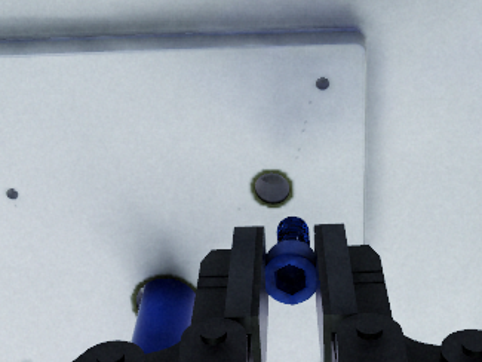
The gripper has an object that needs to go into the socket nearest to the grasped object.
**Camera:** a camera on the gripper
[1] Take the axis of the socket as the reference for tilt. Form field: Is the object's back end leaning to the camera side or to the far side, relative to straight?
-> The back end leans 11° to the camera side.
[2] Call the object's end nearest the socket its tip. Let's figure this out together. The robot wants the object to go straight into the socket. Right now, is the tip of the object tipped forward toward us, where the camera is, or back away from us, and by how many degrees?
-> Back away from us, 11 degrees.
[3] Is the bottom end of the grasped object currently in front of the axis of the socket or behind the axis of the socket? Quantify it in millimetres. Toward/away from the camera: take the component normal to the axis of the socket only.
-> In front, 0.3 mm
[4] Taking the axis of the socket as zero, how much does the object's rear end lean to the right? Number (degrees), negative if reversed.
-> -1
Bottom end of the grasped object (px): (292, 230)
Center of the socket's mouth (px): (272, 188)
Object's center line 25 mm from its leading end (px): (291, 273)
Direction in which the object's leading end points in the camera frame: [0.04, -0.41, 0.91]
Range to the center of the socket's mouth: 25.0 cm
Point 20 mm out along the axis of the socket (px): (270, 230)
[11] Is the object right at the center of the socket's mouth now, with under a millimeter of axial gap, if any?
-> No
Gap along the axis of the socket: 20.0 mm
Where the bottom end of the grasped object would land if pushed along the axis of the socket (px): (293, 188)
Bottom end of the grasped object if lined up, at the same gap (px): (270, 230)
